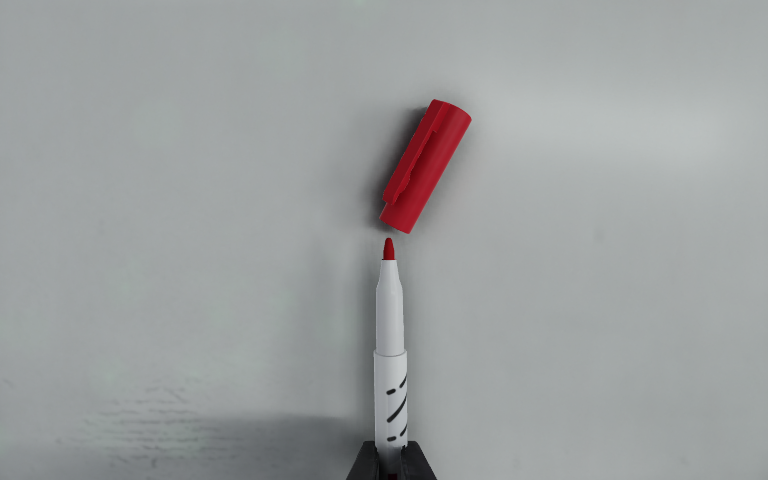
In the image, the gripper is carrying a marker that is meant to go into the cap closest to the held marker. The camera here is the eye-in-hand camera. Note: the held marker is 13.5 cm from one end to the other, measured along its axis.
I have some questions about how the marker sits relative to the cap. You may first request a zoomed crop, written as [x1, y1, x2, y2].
[320, 190, 460, 330]
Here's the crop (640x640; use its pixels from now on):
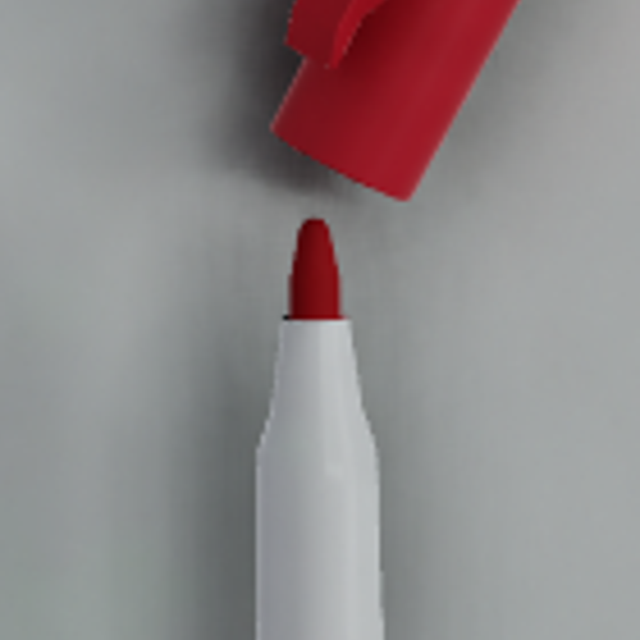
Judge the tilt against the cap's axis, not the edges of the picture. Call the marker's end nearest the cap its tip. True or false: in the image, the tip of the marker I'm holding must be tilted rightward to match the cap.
True
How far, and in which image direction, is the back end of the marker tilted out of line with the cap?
28° to the right
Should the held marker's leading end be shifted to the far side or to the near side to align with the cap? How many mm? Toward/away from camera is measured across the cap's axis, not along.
Hard to tell from this view: somewhere between 3.0 mm to the near side and 15.0 mm to the far side. A closer look or another angle would help.
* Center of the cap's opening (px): (339,166)
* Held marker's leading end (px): (314,216)
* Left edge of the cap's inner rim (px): (278,134)
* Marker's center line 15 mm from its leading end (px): (316,441)
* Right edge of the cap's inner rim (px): (400,198)
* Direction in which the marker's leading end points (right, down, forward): [-0.01, -0.99, -0.10]
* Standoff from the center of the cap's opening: 3.2 mm
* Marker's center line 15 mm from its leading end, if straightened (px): (210,415)
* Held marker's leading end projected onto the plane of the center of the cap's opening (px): (336,173)
